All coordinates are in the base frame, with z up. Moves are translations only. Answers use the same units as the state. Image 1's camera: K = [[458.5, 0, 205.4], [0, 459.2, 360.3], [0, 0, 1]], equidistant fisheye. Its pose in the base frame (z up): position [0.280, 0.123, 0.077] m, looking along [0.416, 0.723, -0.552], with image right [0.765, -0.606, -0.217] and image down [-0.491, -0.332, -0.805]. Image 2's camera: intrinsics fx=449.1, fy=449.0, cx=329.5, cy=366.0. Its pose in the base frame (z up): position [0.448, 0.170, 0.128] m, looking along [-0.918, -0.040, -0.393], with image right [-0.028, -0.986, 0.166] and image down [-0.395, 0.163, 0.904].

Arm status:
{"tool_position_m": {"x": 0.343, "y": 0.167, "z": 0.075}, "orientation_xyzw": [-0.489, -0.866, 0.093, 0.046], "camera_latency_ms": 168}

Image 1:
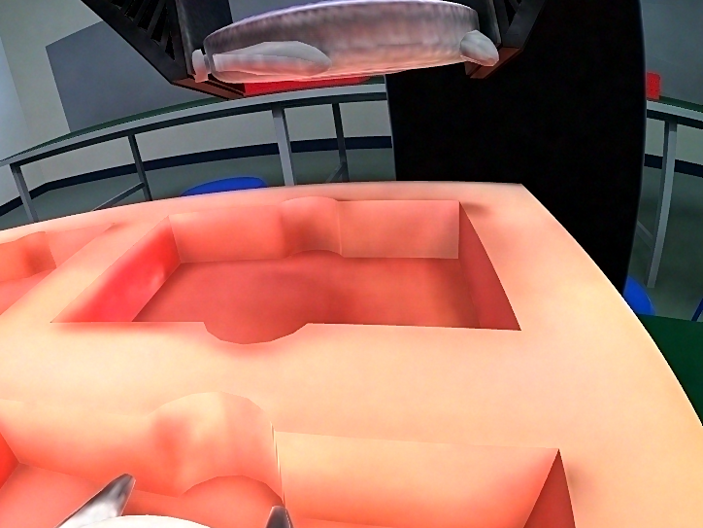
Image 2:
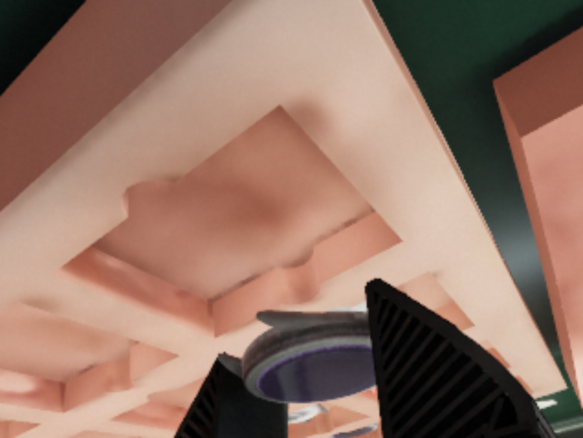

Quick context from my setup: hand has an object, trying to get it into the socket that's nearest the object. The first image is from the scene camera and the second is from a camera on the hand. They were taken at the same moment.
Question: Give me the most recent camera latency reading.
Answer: 168 ms
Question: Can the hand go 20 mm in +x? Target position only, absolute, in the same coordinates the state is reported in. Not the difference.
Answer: {"x": 0.363, "y": 0.167, "z": 0.075}
